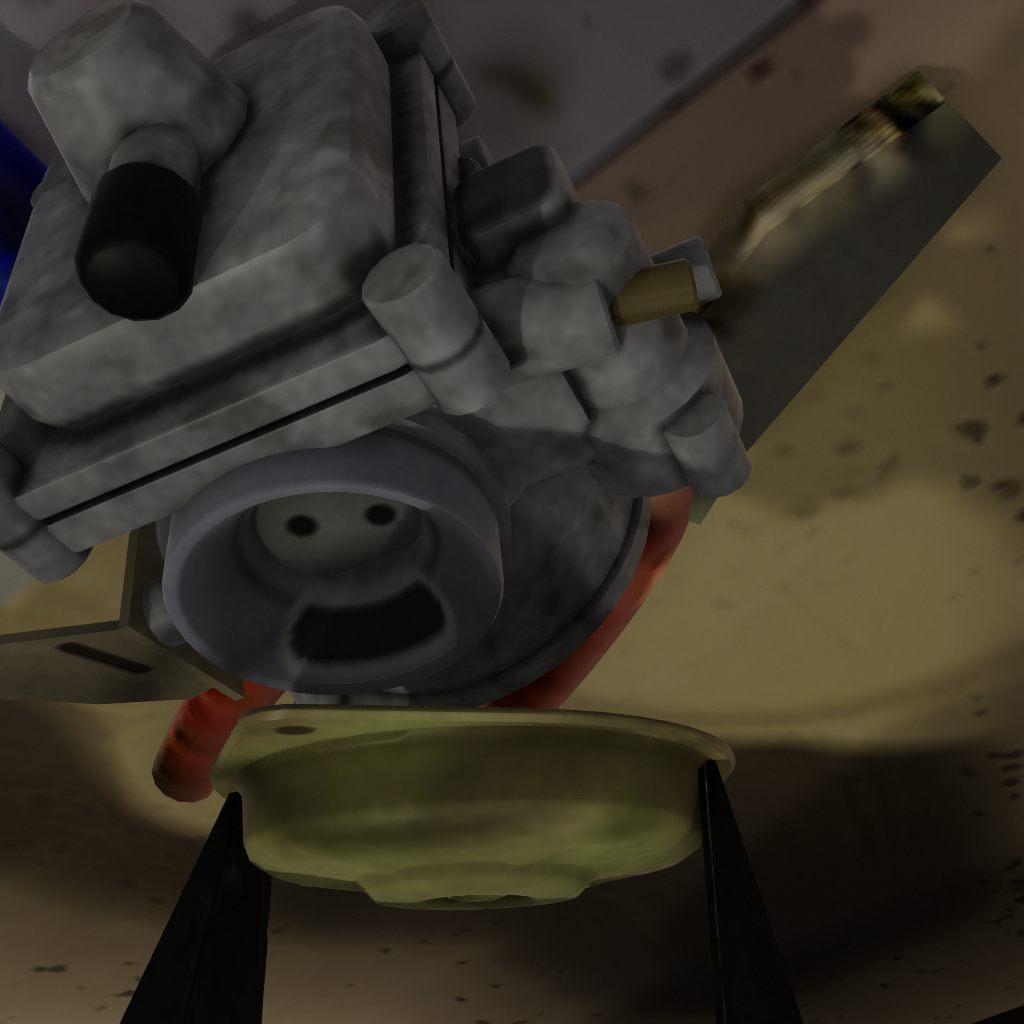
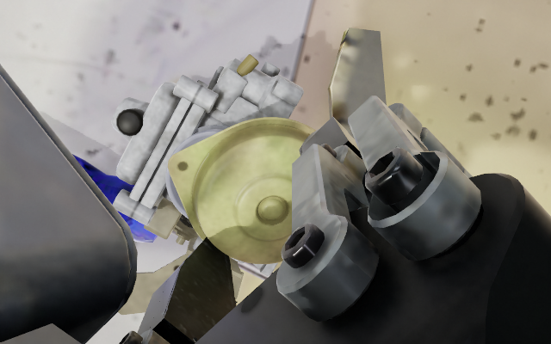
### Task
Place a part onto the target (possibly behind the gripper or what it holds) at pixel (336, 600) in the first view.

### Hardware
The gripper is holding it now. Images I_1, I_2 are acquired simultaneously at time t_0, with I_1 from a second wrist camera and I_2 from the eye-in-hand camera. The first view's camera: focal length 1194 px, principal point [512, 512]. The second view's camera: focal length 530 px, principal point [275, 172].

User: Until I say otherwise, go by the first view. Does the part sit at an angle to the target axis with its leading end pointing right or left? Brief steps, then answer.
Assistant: Leading end at [474, 774]
10 mm back along its center line: [477, 876]
If it were straight, that would be at [481, 866]
The difference has a component of 3.2 px left
At about 10.27 px/mm, that's 3.2 / 10.27 = 0.3 mm
Its tail end leans asin(0.3 / 10) = 2° that way, so its leading end points right
=> right
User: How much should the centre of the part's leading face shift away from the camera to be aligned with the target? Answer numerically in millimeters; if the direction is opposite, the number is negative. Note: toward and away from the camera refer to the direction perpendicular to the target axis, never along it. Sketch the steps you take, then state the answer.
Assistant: Leading end at [474, 774], target at [336, 600]
Gap along the axis ≈ 13.7 mm
Pushed straight on, it lands at [466, 664]
Its miss has a component of 69.6 px away from the camera
Scale that way ≈ 5.78 px/mm
Offset = 69.6 / 5.78 = 12.0 mm
=> -12.0
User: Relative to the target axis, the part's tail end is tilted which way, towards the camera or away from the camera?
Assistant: away
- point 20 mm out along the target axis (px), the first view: [333, 773]
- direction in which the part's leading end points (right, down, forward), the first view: [-0.04, -0.91, 0.41]
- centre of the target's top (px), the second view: [214, 179]
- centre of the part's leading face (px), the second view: [266, 193]
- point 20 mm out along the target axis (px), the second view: [209, 188]
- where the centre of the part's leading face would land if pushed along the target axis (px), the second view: [265, 186]
